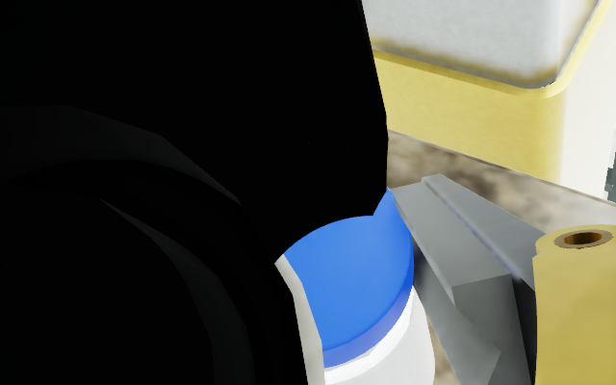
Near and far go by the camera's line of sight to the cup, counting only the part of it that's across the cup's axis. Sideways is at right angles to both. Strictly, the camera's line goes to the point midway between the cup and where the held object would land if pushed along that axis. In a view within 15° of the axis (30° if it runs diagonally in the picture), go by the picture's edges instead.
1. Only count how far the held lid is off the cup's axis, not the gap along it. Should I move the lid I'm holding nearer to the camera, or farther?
I should move it nearer.

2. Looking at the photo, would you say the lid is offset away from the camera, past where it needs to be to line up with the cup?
Yes

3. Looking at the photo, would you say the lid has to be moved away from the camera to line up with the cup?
No

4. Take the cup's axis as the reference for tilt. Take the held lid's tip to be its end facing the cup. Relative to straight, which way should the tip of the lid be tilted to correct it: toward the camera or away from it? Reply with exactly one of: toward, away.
toward

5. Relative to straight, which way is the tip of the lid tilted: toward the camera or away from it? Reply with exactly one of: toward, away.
away

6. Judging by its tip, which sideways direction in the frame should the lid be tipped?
Right

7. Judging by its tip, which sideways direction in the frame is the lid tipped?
Left
